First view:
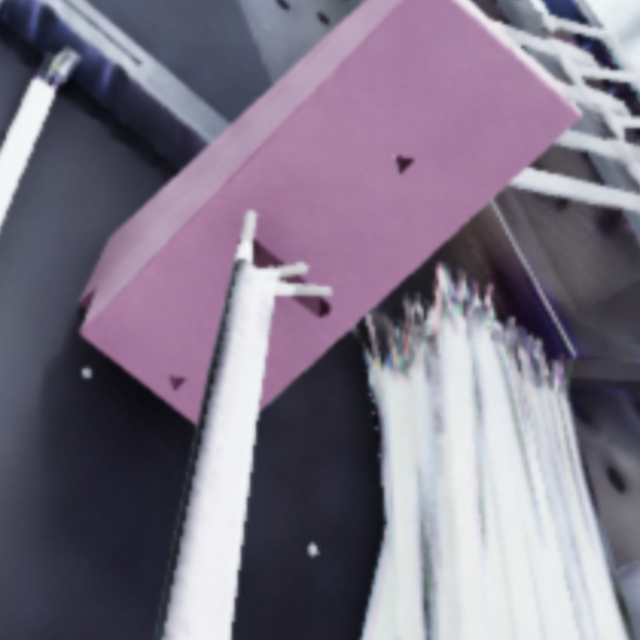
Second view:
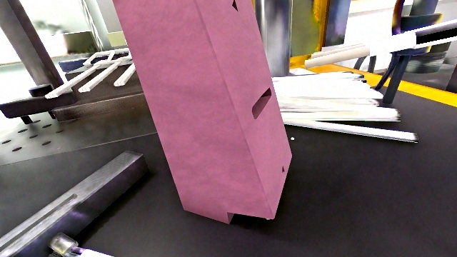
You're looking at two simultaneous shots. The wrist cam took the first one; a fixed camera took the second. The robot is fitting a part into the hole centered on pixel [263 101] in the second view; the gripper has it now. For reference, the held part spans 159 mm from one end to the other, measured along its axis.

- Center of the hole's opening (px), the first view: [284, 277]
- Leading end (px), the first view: [289, 254]
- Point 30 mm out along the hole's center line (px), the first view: [280, 354]
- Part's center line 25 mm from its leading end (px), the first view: [283, 326]
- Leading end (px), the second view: [310, 59]
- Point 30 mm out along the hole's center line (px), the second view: [348, 85]
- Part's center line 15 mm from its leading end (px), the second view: [374, 44]
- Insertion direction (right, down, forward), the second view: [-0.84, 0.10, 0.53]
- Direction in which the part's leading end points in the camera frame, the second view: [-0.85, 0.07, 0.52]
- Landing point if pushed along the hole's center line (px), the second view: [244, 77]
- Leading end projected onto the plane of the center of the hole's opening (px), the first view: [291, 207]
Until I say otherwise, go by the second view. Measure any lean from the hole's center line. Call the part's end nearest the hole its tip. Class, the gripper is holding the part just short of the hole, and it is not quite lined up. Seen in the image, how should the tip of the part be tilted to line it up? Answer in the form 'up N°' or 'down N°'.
down 2°
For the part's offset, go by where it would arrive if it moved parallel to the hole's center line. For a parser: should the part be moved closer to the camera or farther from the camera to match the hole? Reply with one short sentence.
It should be moved farther from the camera.
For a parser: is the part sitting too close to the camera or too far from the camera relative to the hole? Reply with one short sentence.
It is too close to the camera.
